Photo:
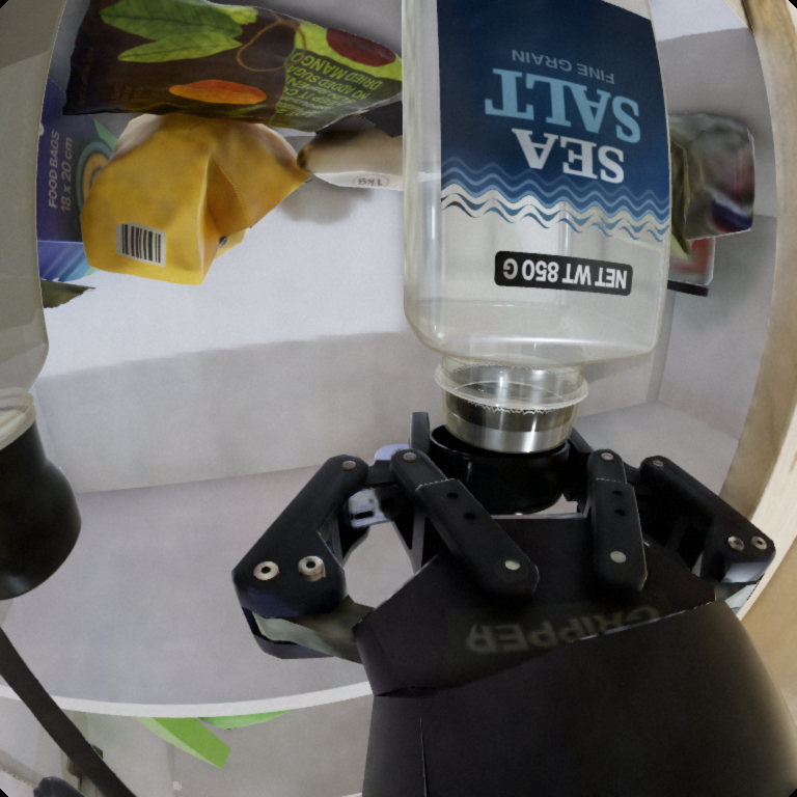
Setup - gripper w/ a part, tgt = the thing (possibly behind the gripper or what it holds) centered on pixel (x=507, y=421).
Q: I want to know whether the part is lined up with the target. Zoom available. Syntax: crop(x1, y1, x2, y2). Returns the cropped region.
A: crop(370, 360, 610, 600)
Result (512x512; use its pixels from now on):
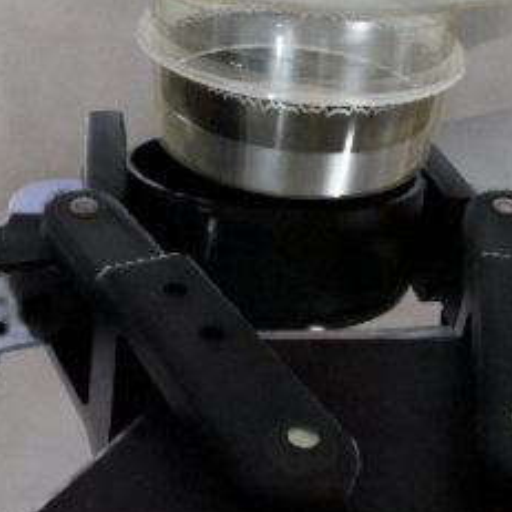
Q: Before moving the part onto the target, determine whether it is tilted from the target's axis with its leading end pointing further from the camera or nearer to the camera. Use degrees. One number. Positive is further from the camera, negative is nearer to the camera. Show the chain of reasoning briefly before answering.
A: Leading end at [274, 162]
20 mm back along its center line: [264, 266]
If it were straight, that would be at [262, 256]
The difference has a component of 11.2 px nearer to the camera
At about 2.94 px/mm, that's 11.2 / 2.94 = 3.8 mm
Its tail end leans asin(3.8 / 20) = 11° that way, so its leading end points further from the camera
So: 11
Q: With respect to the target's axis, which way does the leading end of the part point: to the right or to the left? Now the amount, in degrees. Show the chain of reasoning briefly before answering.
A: Leading end at [274, 162]
20 mm back along its center line: [264, 266]
If it were straight, that would be at [262, 256]
The difference has a component of 3.8 px to the right
At about 5.29 px/mm, that's 3.8 / 5.29 = 0.7 mm
Its tail end leans asin(0.7 / 20) = 2° that way, so its leading end points to the left
So: left, 2°
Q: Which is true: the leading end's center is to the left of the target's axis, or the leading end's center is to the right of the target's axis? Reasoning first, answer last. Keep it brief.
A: Leading end at [274, 162], target at [292, 130]
Gap along the axis ≈ 6.7 mm
Pushed straight on, it lands at [278, 128]
Its miss has a component of 14.1 px to the left
Scale that way ≈ 5.67 px/mm
Offset = 14.1 / 5.67 = 2.5 mm
So: left
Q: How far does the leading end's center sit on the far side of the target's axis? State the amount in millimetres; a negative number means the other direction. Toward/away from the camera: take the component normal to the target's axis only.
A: 0.2
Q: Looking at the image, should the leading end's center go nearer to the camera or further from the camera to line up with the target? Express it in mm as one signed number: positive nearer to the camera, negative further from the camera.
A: 0.2
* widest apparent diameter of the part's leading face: 304 px
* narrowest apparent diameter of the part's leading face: 86 px
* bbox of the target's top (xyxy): [153, 78, 427, 200]
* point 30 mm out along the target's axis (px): [272, 272]
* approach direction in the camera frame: [-0.01, -0.93, -0.37]
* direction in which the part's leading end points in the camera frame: [0.02, -0.98, -0.19]
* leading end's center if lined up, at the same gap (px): [287, 164]
